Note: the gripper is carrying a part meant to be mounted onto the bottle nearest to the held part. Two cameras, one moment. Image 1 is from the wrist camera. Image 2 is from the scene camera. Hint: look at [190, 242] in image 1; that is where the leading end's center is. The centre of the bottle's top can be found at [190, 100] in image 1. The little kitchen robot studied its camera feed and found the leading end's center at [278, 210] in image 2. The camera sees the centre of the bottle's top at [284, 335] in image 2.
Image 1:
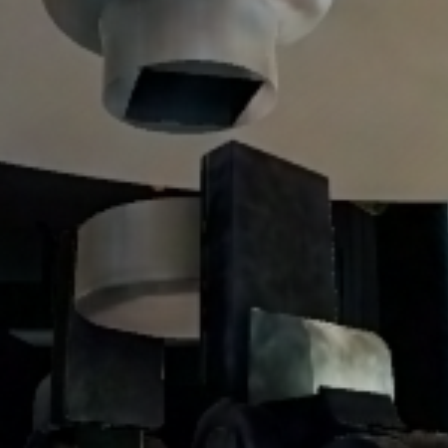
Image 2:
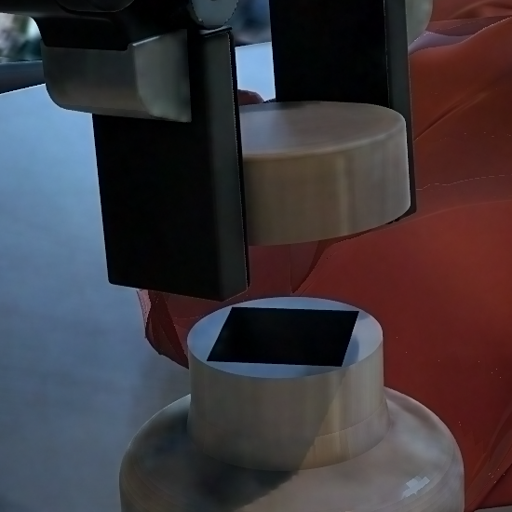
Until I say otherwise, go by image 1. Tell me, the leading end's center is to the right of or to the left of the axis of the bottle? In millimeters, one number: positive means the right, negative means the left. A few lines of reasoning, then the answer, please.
Leading end at [190, 242], bottle at [190, 100]
Gap along the axis ≈ 23.8 mm
Pushed straight on, it lands at [188, 117]
Its miss has a component of 2.0 px to the left
Scale that way ≈ 5.56 px/mm
Offset = 2.0 / 5.56 = 0.4 mm
=> -0.4
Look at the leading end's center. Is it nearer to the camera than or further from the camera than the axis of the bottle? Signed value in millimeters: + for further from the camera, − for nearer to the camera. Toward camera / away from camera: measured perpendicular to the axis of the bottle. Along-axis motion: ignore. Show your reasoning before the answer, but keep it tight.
Image 1: leading end at [190, 242], bottle at [190, 100]
Image 2: leading end at [278, 210], bottle at [284, 335]
Let g be the gap along the axis, d the offset away from image 1's camera, and s the offset to the right in image 1
s ≈ -0.4 mm
In image 1 it looks 24.7 mm out along the axis: 0.91 g + 0.42 d = 24.7
In image 2 it looks 18.7 mm out along the axis: 0.91 g - 0.41 d + 0.02 s = 18.7
Solving: g = 23.8 mm, d = 7.2 mm
=> 7.2
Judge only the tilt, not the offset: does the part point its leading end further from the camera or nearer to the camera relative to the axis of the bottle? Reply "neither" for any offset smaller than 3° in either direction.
Further
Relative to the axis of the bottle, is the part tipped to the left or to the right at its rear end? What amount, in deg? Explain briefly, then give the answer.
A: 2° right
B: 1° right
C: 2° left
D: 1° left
Leading end at [190, 242]
10 mm back along its center line: [189, 297]
If it were straight, that would be at [191, 299]
The difference has a component of 1.7 px to the left
At about 5.82 px/mm, that's 1.7 / 5.82 = 0.3 mm
Its rear end leans asin(0.3 / 10) = 2° that way, so its leading end points to the right
=> C
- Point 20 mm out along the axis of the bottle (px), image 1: [191, 209]
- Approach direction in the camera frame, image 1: [-0.01, -0.98, 0.20]
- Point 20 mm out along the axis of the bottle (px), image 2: [279, 217]
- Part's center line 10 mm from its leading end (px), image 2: [273, 145]
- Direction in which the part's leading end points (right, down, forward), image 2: [0.09, 0.97, 0.24]
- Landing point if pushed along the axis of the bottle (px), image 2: [285, 355]
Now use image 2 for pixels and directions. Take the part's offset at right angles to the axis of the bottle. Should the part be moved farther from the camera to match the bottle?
Yes
